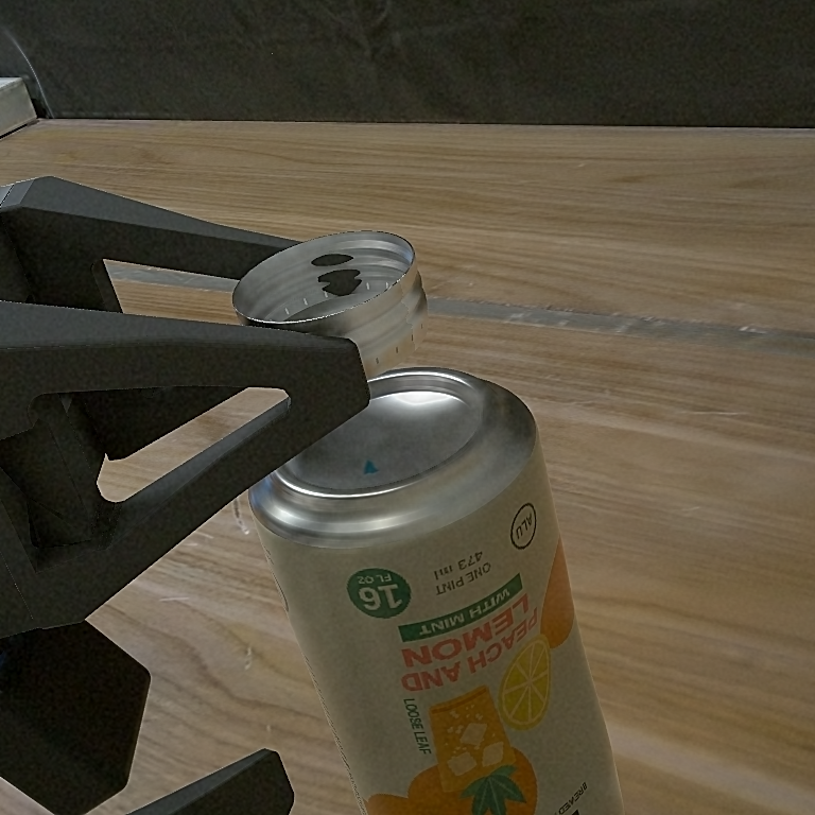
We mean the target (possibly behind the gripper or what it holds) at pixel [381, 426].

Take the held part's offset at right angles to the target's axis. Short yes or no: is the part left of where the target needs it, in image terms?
Yes
